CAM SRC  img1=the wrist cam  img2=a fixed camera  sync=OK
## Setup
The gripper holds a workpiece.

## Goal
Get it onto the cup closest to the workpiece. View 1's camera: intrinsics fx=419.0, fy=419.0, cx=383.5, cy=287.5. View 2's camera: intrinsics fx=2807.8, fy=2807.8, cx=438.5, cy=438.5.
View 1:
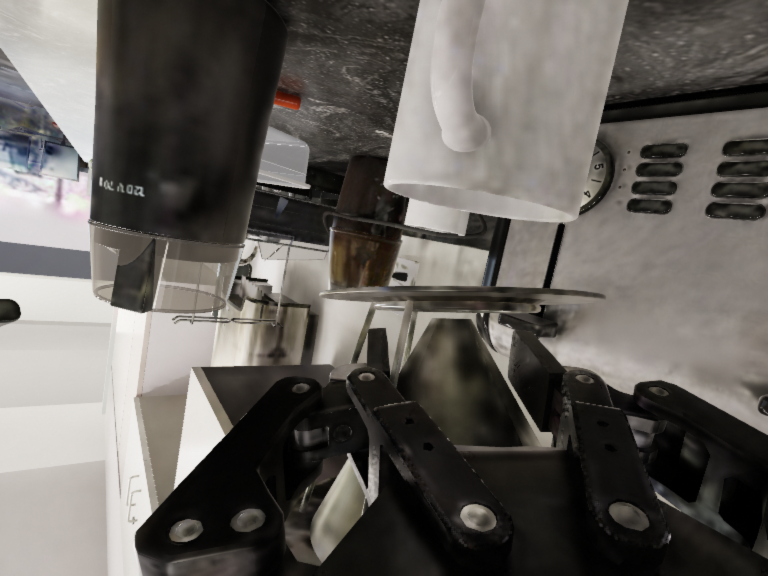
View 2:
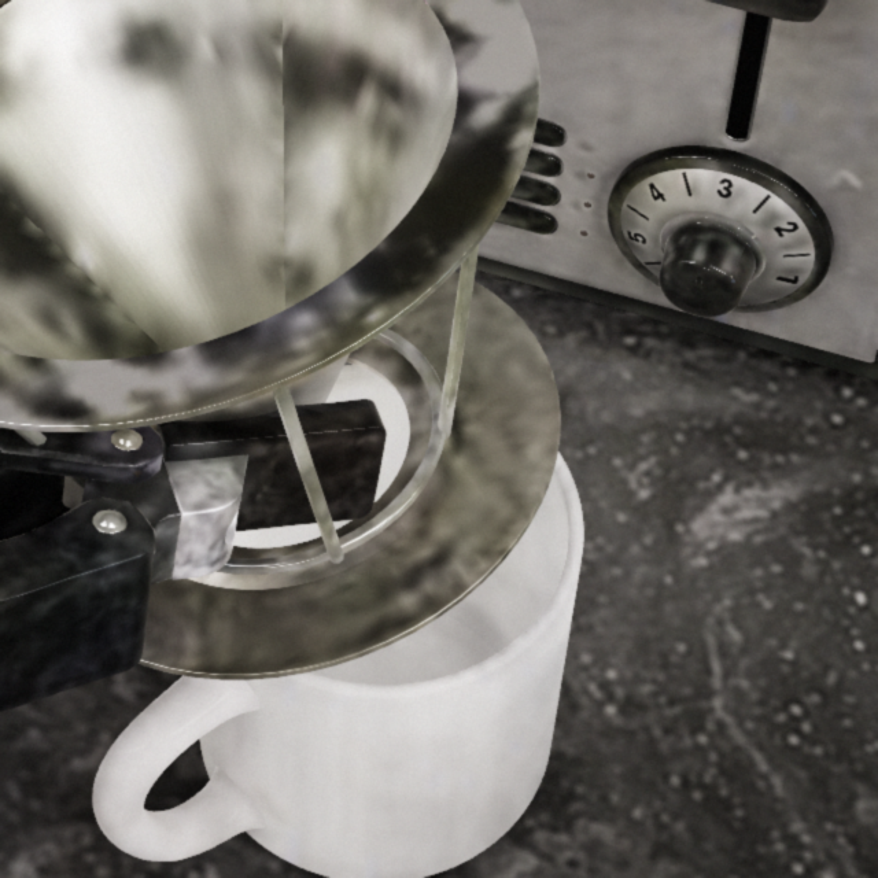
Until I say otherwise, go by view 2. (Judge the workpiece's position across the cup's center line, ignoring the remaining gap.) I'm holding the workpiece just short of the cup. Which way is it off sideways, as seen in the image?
Left.

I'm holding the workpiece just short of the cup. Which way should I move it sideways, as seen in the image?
Right.

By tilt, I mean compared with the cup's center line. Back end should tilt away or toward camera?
toward

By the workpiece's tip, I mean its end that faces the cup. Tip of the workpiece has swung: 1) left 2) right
2

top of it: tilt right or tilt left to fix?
right

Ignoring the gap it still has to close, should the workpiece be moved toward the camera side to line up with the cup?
No
